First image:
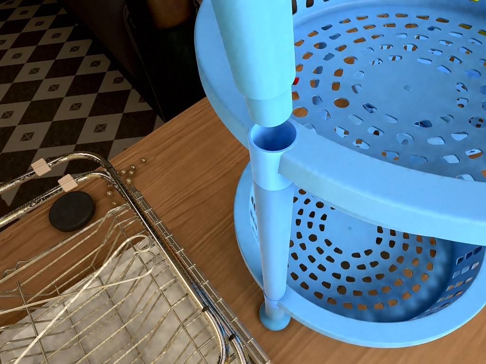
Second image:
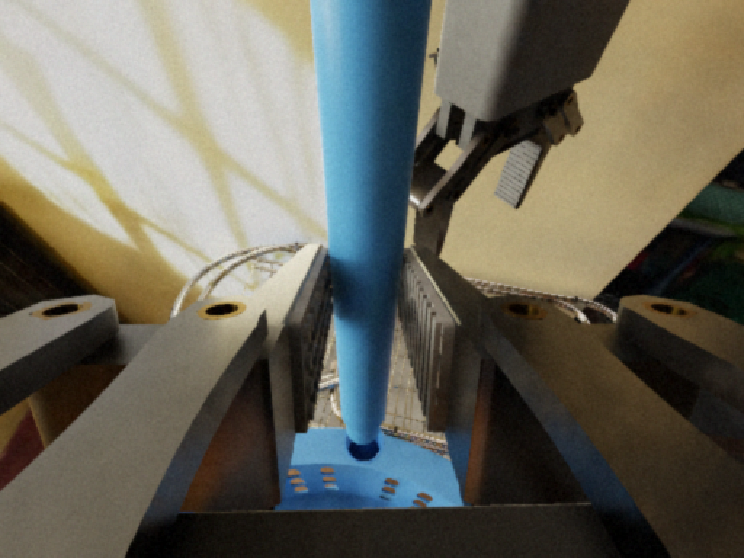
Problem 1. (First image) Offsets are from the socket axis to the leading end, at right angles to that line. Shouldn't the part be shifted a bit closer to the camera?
No
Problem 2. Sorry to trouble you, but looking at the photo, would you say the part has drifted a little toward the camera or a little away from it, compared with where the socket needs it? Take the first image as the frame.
toward
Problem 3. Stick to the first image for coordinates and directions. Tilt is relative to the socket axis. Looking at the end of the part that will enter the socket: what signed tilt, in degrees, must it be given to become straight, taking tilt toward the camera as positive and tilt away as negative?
7°
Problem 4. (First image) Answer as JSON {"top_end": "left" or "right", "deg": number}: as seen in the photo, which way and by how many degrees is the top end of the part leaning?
{"top_end": "left", "deg": 6}
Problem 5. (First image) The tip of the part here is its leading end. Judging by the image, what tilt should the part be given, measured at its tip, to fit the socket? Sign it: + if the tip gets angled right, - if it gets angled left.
-6°
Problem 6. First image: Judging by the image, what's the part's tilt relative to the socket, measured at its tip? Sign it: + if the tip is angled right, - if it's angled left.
6°
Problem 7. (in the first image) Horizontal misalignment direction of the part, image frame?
left
